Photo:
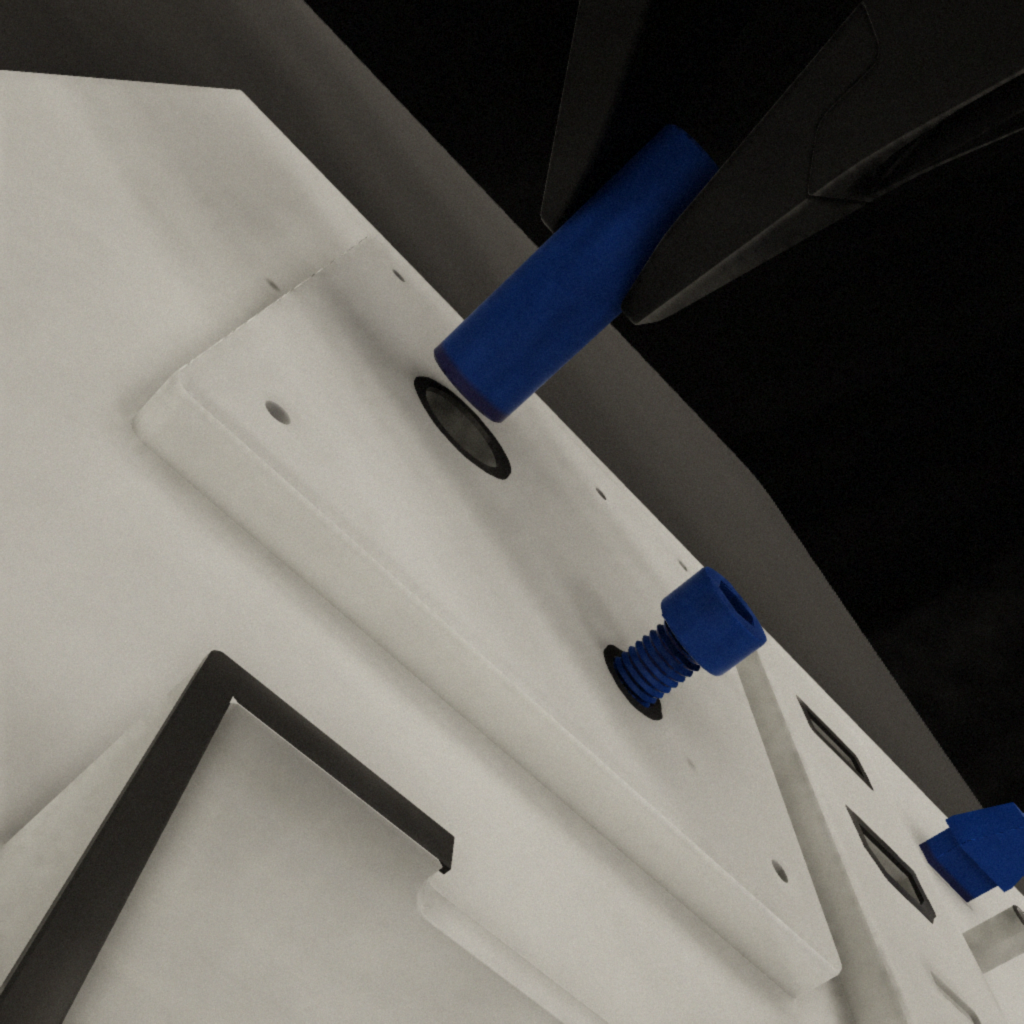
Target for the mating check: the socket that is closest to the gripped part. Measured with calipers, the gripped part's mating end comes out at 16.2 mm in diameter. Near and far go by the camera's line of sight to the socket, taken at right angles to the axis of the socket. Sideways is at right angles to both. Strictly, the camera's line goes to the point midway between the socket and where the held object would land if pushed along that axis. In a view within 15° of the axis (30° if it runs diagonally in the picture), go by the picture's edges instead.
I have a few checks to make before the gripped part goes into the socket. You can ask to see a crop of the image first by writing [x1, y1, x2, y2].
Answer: [140, 20, 670, 550]
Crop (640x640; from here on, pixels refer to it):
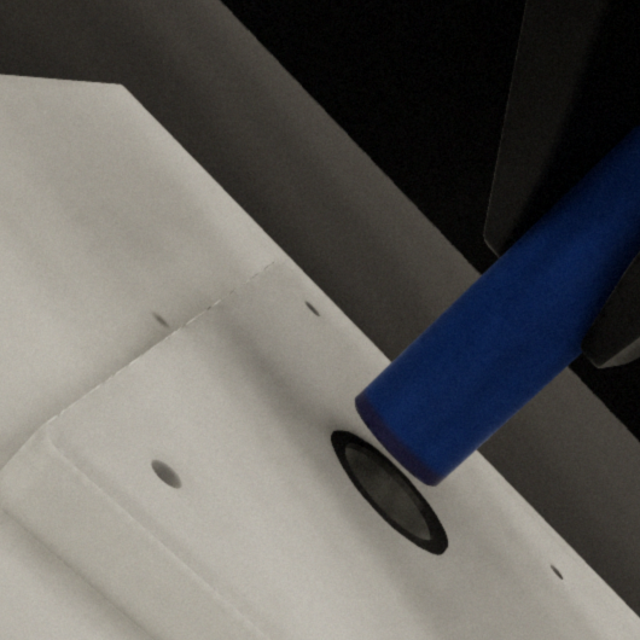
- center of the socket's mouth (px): (391, 491)
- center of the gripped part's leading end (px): (394, 444)
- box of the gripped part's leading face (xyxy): [352, 399, 434, 488]
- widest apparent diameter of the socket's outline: 128 px
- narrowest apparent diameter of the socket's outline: 35 px
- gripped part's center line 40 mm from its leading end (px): (620, 232)
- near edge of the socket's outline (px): (377, 505)
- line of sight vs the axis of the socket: 74°
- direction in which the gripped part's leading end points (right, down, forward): [-0.73, 0.65, 0.22]
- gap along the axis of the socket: 4.2 mm
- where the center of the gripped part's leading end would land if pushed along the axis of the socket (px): (372, 464)
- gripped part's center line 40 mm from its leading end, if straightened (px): (621, 230)

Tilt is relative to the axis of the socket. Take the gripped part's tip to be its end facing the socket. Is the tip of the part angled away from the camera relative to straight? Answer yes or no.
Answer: no

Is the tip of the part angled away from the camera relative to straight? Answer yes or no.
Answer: no

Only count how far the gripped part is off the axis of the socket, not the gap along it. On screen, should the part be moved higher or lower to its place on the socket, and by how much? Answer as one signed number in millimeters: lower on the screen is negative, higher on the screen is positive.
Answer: -4.4 mm

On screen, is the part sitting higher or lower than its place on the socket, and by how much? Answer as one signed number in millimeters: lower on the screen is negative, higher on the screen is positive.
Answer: +4.4 mm

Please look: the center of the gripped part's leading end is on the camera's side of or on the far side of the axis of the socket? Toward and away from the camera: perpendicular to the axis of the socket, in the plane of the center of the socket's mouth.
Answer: far side

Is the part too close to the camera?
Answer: No.
